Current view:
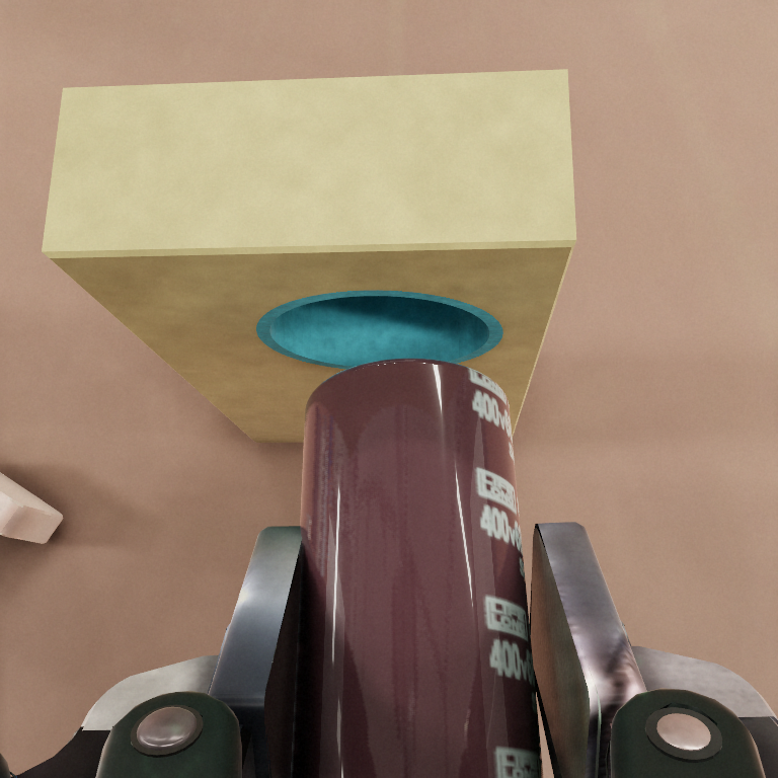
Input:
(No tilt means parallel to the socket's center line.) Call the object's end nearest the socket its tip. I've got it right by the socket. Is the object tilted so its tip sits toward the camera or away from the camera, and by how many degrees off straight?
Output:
Tip away from the camera, 14°
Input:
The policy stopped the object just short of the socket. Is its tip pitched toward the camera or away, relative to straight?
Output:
Its tip is pitched away from the camera.
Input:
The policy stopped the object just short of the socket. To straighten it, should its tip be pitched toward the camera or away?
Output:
Its tip should be pitched toward the camera.
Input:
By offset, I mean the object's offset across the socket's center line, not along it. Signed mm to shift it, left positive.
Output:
4.2 mm
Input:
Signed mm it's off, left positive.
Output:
-4.2 mm
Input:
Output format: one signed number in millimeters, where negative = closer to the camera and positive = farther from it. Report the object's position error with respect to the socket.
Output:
1.6
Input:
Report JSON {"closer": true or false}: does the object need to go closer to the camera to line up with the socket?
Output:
{"closer": true}
